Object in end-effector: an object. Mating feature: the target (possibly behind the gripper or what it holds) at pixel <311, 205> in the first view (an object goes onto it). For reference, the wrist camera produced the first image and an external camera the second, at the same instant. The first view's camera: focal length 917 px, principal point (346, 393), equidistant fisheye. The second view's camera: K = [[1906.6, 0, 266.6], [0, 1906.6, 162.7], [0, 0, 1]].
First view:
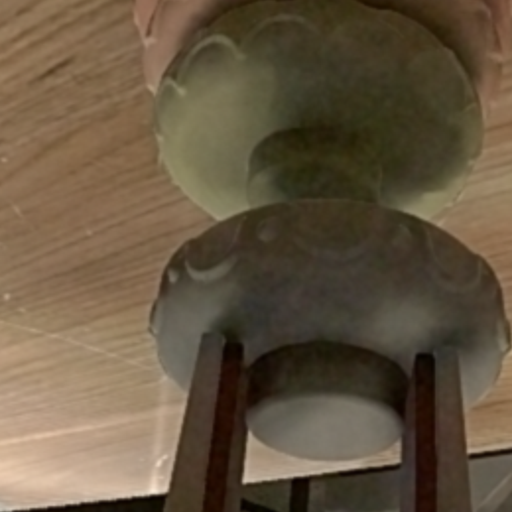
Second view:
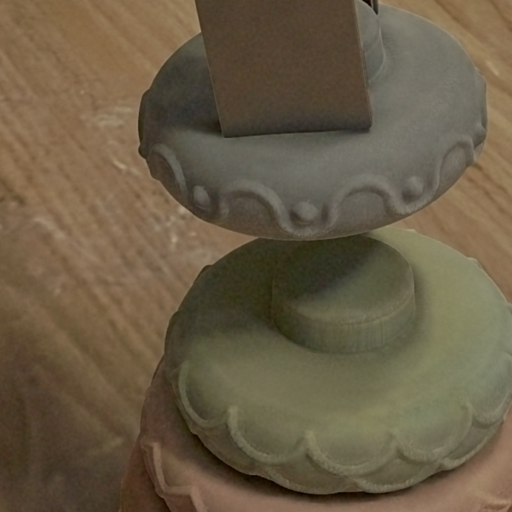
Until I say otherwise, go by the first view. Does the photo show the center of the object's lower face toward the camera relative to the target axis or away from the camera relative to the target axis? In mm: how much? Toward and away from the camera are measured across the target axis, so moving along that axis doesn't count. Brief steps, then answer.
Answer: The first view: leading end at (332, 294), target at (311, 205)
The second view: leading end at (317, 153), target at (343, 272)
Let g be the gap along the axis, d the offset away from the first view's camera, and s the offset to the right in the first view
s ≈ 5.1 mm
In the first view it looks 15.3 mm out along the axis: 0.81 g + 0.59 d - 0.01 s = 15.3
In the second view it looks -4.5 mm across the axis (right is positive): 1.0 d + 0.07 s = -4.5
Solving: g = 22.5 mm, d = -4.9 mm
So: toward, 4.9 mm
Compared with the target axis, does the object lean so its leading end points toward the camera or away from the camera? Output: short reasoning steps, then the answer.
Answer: Leading end at (332, 294)
20 mm back along its center line: (326, 394)
If it were straight, that would be at (326, 398)
The difference has a component of 3.5 px toward the camera
At about 2.5 px/mm, that's 3.5 / 2.5 = 1.4 mm
Its tail end leans asin(1.4 / 20) = 4° that way, so its leading end points away from the camera
So: away
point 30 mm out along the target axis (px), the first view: (300, 342)
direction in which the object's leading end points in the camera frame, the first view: [0.04, -0.88, 0.48]
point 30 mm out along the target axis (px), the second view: (342, 136)
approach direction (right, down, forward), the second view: [0.03, 0.82, 0.57]
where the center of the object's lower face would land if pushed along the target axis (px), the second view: (318, 254)
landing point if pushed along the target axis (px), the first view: (338, 192)
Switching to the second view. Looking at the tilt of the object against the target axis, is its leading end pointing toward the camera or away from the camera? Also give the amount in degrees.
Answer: 0°
